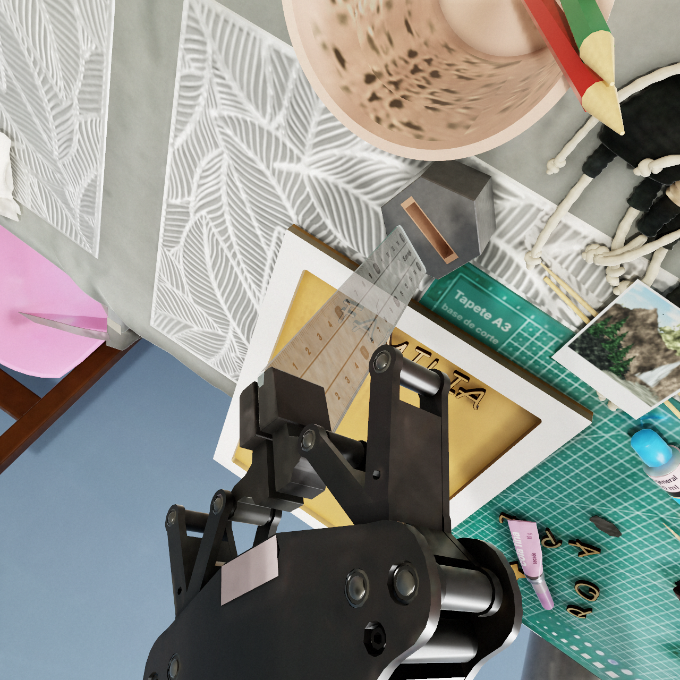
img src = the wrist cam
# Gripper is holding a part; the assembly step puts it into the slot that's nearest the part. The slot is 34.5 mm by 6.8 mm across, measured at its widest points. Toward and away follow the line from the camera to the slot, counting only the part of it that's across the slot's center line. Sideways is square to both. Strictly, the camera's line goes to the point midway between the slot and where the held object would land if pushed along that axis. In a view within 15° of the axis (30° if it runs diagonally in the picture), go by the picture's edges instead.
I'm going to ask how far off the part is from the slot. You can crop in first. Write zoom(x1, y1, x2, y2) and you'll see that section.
zoom(230, 150, 500, 420)
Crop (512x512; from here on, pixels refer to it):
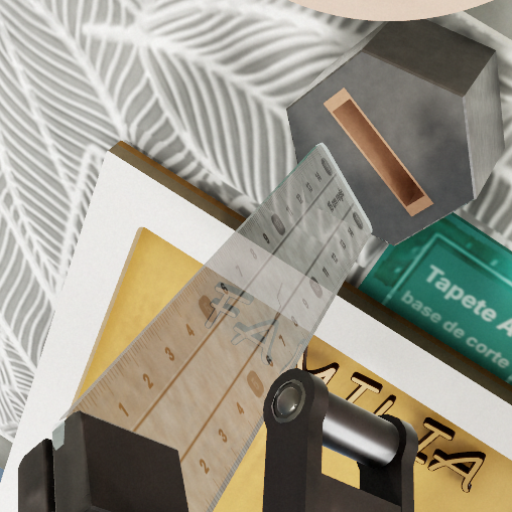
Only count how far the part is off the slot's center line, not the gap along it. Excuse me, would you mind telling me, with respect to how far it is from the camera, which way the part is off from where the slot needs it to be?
Too far from the camera
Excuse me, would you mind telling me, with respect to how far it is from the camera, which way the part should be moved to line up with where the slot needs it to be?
Nearer the camera
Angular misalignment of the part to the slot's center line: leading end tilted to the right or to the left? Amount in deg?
left, 1°
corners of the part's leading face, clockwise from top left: [318, 144], [323, 141], [373, 227], [367, 230]
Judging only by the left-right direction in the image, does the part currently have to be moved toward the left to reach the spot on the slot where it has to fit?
No
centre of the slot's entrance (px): [378, 153]
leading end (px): [346, 186]
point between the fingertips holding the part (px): [95, 439]
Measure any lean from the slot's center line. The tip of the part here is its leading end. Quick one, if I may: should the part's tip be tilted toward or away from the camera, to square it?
Toward
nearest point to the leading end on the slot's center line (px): [373, 160]
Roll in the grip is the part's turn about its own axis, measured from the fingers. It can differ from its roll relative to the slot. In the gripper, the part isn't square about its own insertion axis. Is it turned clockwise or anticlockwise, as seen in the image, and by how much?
clockwise, 12°
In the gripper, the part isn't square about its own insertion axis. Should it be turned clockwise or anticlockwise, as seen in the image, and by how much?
anticlockwise, 12°
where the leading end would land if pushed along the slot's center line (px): [351, 179]
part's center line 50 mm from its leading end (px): [303, 244]
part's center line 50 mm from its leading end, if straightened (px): [277, 274]
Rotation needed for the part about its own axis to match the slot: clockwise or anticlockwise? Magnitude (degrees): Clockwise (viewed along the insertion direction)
anticlockwise, 7°
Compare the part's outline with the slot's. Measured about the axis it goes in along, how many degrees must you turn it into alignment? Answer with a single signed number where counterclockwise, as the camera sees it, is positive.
+7 degrees
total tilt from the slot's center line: 13°
